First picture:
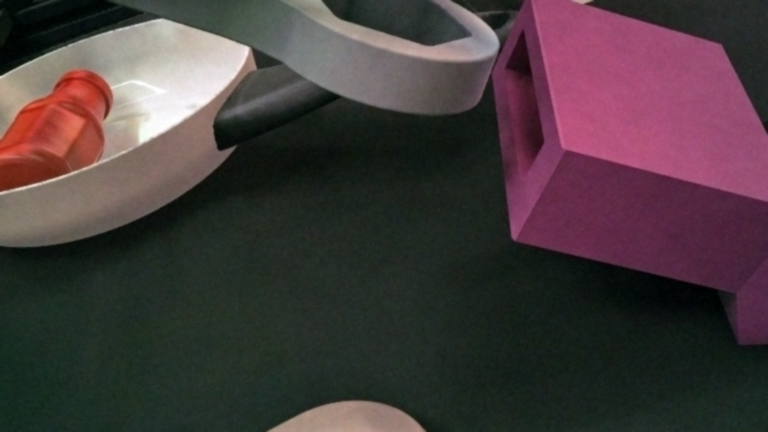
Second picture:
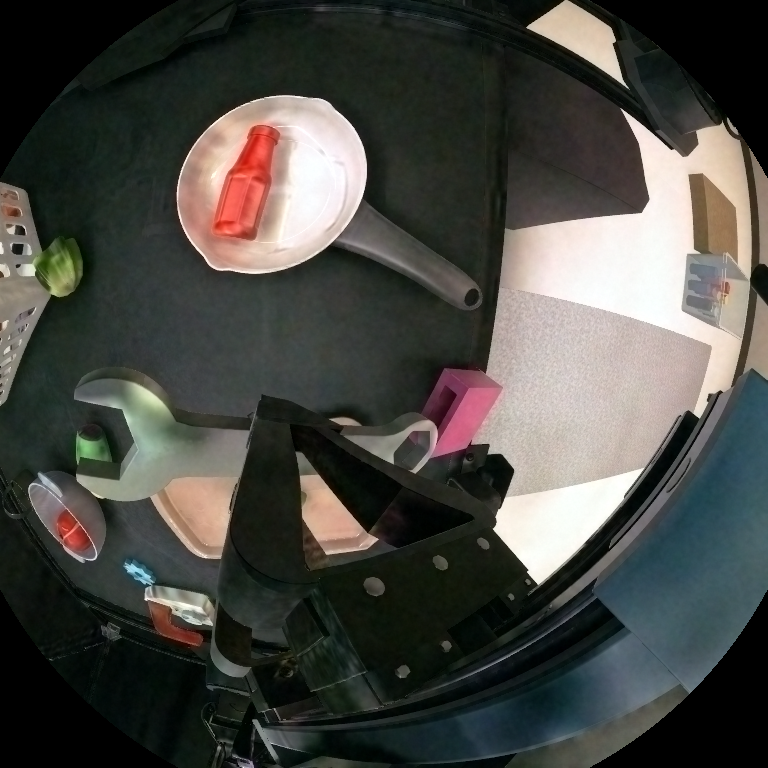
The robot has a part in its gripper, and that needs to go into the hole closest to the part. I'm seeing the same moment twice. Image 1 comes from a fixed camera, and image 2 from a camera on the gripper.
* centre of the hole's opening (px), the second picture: (437, 415)
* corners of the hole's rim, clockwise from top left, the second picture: (445, 384), (457, 394), (428, 444), (418, 434)
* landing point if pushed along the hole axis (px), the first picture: (556, 87)
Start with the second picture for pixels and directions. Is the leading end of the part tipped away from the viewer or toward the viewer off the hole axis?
away
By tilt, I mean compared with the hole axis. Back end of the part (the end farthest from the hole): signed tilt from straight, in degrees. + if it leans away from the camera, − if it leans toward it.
-4°
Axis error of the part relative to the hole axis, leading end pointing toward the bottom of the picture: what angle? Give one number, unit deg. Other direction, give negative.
6
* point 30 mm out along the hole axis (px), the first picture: (367, 60)
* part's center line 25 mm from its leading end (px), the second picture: (398, 447)
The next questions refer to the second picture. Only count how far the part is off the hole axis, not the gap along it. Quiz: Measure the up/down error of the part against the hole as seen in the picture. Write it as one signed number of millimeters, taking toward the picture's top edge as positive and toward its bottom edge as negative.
-16.8 mm
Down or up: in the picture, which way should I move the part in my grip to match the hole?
up
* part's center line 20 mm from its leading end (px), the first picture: (374, 33)
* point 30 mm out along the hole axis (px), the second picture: (401, 419)
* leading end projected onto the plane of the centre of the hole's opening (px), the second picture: (440, 443)
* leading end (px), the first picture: (490, 69)
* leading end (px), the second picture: (428, 446)
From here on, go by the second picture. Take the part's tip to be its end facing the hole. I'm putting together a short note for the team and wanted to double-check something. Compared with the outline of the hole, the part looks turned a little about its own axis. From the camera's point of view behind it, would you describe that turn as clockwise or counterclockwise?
Counterclockwise
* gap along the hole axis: 11.7 mm
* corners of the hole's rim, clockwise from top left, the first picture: (523, 27), (544, 141), (520, 185), (504, 68)
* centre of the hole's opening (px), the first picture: (522, 101)
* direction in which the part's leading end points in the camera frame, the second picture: [0.71, 0.13, 0.69]
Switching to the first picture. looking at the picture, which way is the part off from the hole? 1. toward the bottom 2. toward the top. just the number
2
